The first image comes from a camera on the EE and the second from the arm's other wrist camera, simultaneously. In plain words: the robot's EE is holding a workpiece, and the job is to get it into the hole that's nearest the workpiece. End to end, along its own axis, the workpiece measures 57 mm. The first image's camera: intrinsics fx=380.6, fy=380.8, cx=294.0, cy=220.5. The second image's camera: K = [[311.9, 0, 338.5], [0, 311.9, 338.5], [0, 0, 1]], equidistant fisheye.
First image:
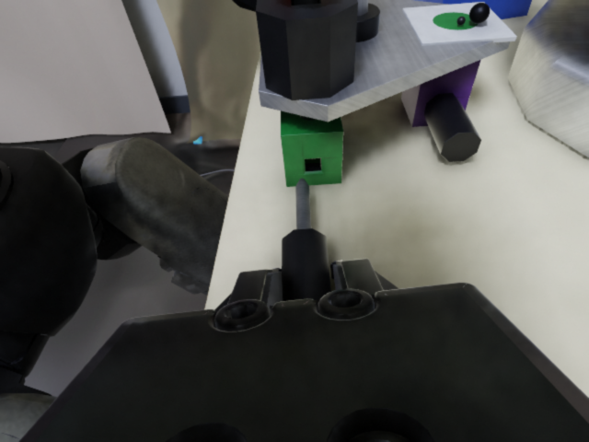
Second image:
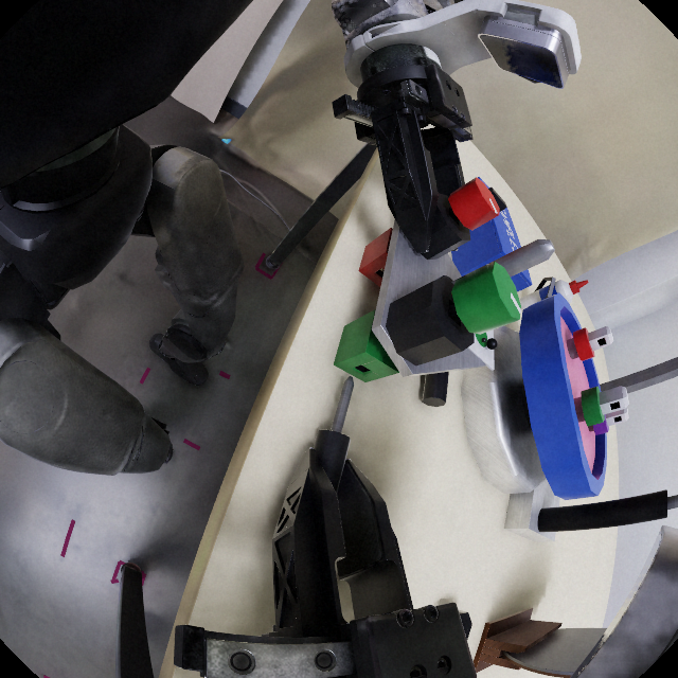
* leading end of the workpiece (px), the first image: (302, 179)
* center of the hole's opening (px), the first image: (313, 166)
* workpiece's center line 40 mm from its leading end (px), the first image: (305, 270)
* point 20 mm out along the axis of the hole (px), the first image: (315, 203)
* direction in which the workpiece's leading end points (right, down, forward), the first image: [-0.01, -0.76, 0.65]
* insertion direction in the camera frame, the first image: [-0.01, -0.75, 0.66]
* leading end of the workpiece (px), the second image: (350, 376)
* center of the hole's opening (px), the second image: (362, 369)
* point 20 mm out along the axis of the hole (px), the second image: (352, 407)
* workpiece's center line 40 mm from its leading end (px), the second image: (328, 457)
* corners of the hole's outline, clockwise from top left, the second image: (353, 368), (361, 365), (371, 370), (363, 373)
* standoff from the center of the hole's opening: 5.7 mm
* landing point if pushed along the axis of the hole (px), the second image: (353, 366)
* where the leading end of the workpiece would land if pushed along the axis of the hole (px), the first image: (301, 169)

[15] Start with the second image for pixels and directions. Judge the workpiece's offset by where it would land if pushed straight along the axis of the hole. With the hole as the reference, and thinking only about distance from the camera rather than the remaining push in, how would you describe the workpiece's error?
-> Closer to the camera than the target

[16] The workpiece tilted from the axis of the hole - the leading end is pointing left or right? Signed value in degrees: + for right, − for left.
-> 0

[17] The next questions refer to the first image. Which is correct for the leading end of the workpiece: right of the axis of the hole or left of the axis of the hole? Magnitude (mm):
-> left, 4.4 mm
